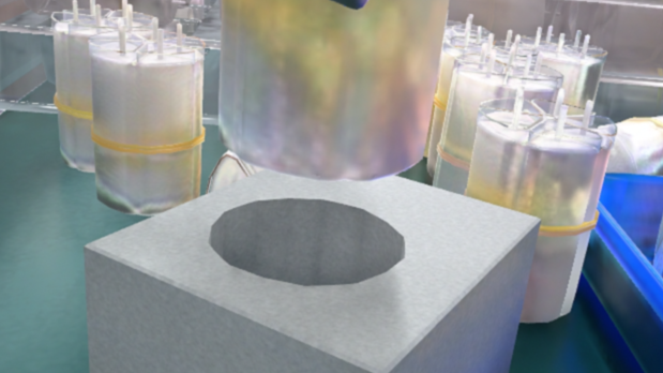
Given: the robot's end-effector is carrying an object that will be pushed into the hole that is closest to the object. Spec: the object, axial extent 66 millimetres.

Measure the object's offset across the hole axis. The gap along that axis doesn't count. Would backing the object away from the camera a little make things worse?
No
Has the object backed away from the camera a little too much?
No
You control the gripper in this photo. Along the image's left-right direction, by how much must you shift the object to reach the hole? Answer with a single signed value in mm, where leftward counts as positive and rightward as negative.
+1 mm
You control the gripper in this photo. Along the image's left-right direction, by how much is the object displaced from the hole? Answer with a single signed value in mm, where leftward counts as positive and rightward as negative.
-1 mm
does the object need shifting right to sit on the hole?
no
